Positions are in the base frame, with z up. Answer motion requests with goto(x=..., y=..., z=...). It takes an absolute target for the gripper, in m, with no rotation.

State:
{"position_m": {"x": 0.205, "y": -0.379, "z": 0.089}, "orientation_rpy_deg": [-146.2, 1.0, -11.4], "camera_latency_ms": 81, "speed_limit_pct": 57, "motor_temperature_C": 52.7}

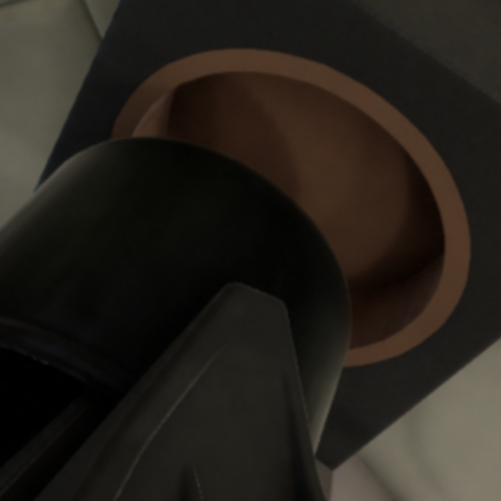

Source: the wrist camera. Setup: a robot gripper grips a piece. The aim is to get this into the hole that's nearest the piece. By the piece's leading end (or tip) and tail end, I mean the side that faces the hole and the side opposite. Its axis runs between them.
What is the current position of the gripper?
{"x": 0.205, "y": -0.379, "z": 0.089}
